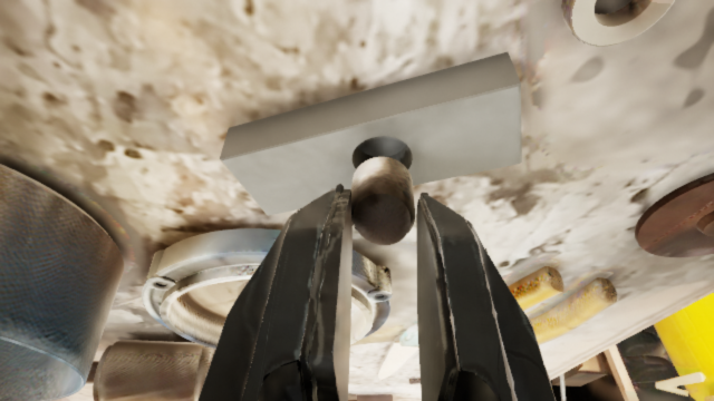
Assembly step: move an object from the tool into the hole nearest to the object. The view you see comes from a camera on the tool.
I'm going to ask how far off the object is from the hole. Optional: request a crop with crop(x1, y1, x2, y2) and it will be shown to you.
crop(290, 110, 470, 290)
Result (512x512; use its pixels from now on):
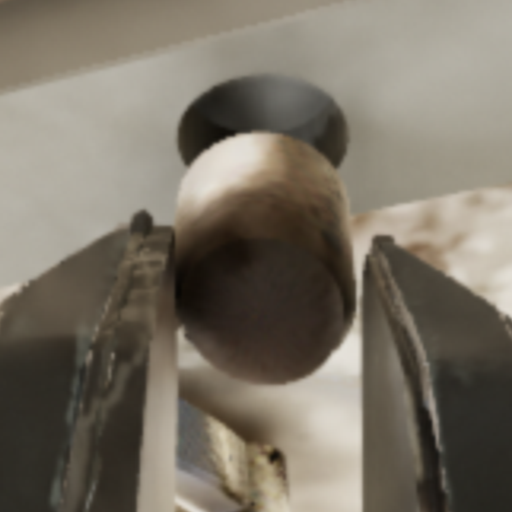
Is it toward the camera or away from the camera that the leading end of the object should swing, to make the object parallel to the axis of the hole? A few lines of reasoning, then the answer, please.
If it were straight, the object would be seen about 50° from end-on
It's seen about 31° from end-on
Its back end leans 50 - 31 = 19° toward the camera, so its leading end points away from the camera
So: toward
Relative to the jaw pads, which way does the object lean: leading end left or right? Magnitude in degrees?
0 deg
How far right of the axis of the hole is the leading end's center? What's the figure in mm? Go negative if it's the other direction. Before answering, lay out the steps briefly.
Leading end at (263, 212), hole at (263, 142)
Gap along the axis ≈ 9.2 mm
Pushed straight in, it lands at (259, 143)
Its miss has a component of 4.2 px left
Scale that way ≈ 9.91 px/mm
Offset = 4.2 / 9.91 = 0.4 mm
So: -0.4
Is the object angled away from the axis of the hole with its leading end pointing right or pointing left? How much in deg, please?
3 deg right
